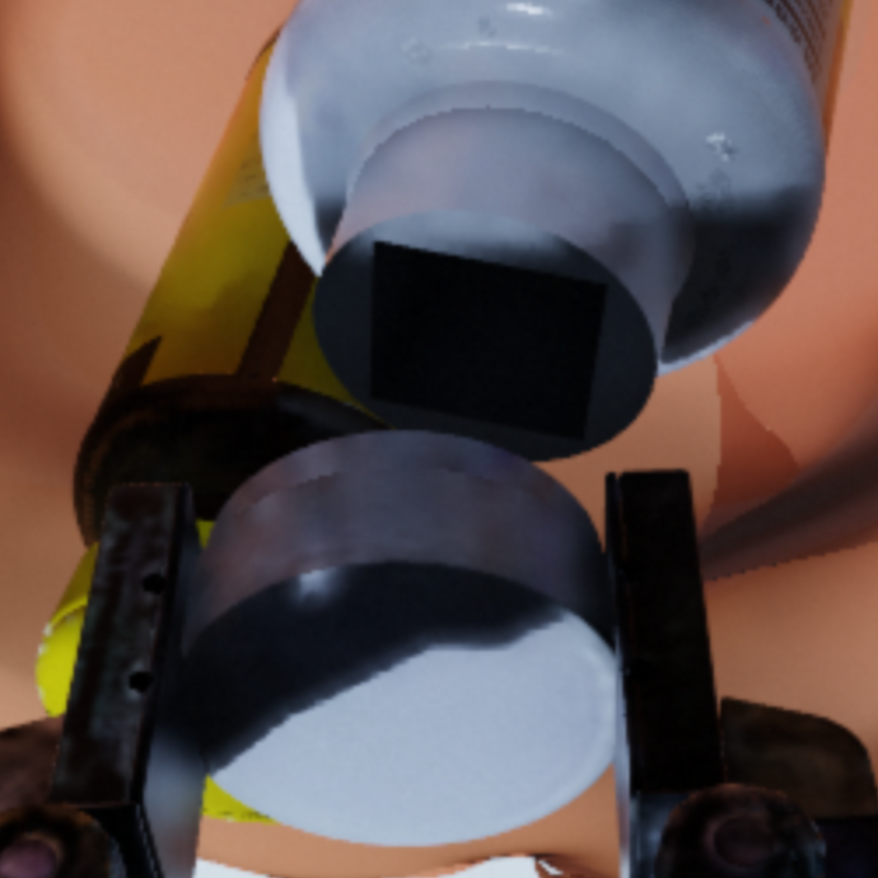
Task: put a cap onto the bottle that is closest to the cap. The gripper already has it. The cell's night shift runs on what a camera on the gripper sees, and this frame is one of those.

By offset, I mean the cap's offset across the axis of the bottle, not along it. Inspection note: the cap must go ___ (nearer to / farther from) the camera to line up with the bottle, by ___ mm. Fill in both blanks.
Nearer to, 13.5 mm
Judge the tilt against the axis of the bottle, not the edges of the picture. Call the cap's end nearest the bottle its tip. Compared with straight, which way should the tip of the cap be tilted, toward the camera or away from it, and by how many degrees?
Toward the camera, 7.1°
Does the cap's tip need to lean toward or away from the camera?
It needs to lean toward the camera.
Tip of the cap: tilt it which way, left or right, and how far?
11.6° to the right
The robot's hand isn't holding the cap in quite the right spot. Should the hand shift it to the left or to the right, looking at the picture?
It should shift it to the right.
